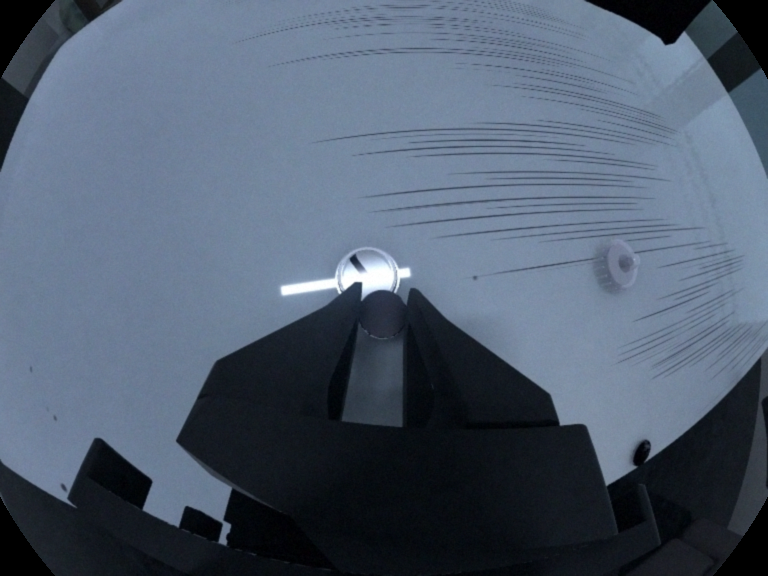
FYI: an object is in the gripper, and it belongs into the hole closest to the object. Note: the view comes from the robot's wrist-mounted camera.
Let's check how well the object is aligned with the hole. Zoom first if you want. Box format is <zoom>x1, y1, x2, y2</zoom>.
<zoom>300, 220, 520, 440</zoom>
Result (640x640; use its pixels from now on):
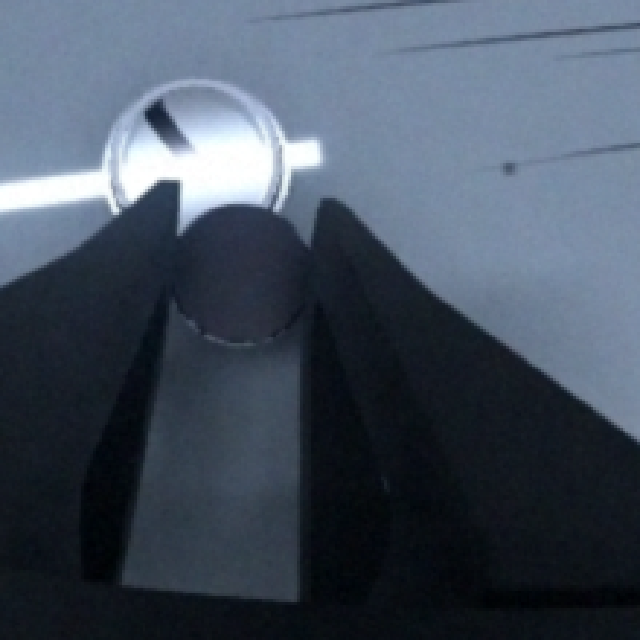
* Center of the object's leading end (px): (240, 276)
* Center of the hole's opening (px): (195, 160)
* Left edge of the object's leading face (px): (169, 275)
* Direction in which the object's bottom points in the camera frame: [-0.06, 0.29, 0.96]
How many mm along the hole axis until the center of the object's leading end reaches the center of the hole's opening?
Unclear when looking along the axis: about 2 to 16 mm. A side view would help.
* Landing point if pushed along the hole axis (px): (238, 277)
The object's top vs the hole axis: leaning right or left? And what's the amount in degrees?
Can't tell exactly from this view: somewhere between 9.0° left and 22.0° right. A closer look or another angle would help.
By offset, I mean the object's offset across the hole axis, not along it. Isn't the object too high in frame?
No
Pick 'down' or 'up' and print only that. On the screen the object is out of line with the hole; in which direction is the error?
down
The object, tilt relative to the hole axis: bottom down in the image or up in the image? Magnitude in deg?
Unclear from this view: somewhere between 3.0° up and 28.0° down. I'd look again from closer, or from another side.
